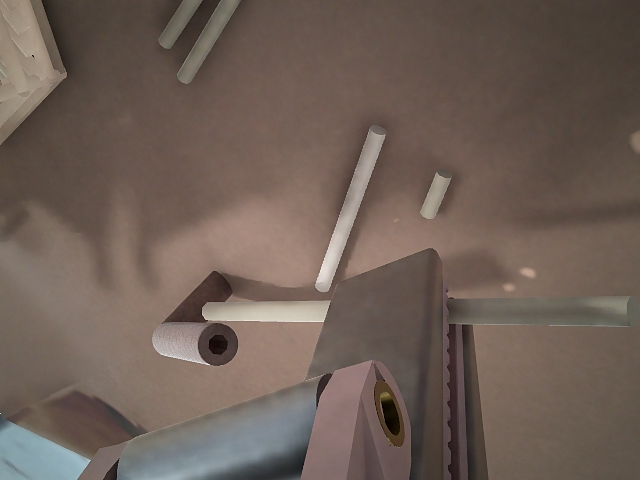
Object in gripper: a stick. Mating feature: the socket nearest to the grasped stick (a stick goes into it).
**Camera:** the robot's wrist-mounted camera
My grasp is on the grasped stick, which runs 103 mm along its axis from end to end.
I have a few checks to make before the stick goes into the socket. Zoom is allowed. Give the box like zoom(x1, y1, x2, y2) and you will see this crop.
zoom(140, 250, 280, 390)
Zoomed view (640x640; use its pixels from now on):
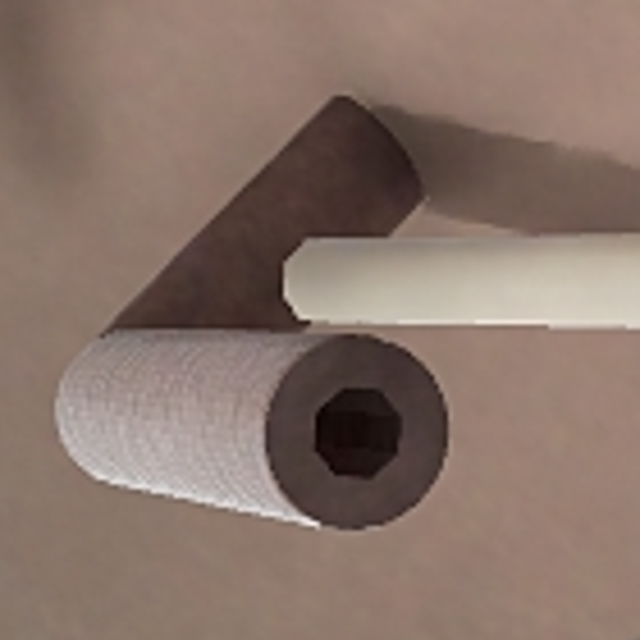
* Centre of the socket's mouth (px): (357, 432)
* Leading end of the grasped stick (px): (317, 280)
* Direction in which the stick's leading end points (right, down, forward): [-0.69, 0.07, 0.72]
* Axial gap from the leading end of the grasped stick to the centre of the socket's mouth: 10.0 mm
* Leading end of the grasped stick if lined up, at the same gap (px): (412, 439)
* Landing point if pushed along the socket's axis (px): (266, 281)

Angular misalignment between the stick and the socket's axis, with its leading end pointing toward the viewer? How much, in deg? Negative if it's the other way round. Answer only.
19

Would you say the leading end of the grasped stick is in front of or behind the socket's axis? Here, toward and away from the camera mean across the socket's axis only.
In front

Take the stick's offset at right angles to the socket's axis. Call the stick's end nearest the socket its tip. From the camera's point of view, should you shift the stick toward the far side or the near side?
The far side
